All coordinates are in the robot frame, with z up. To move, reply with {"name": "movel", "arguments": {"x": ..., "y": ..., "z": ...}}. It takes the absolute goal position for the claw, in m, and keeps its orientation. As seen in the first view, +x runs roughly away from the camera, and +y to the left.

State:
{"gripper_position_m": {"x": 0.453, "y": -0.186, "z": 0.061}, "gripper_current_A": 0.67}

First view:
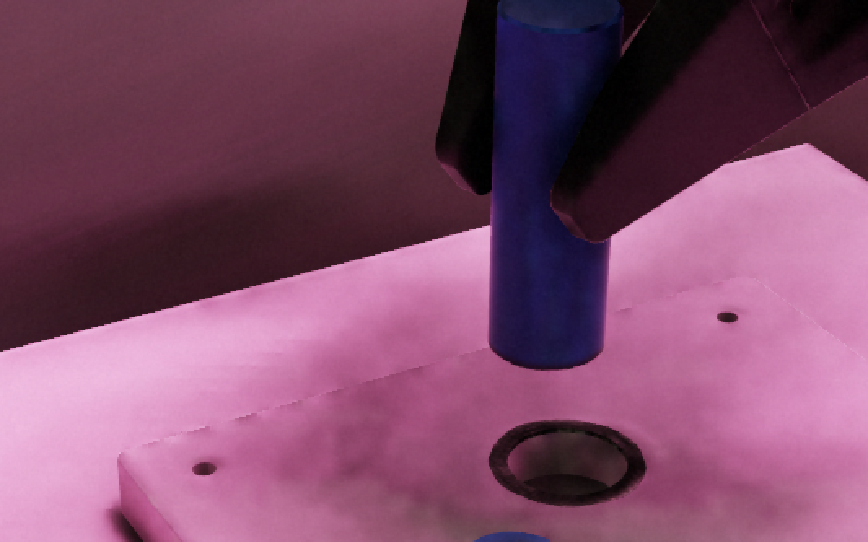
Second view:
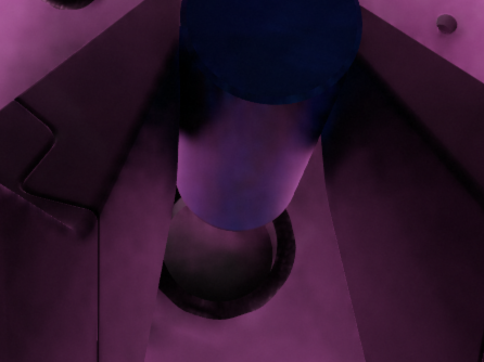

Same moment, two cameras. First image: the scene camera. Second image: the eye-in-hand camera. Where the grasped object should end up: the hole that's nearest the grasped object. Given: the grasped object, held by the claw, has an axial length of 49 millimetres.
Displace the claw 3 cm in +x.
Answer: {"name": "movel", "arguments": {"x": 0.483, "y": -0.186, "z": 0.061}}
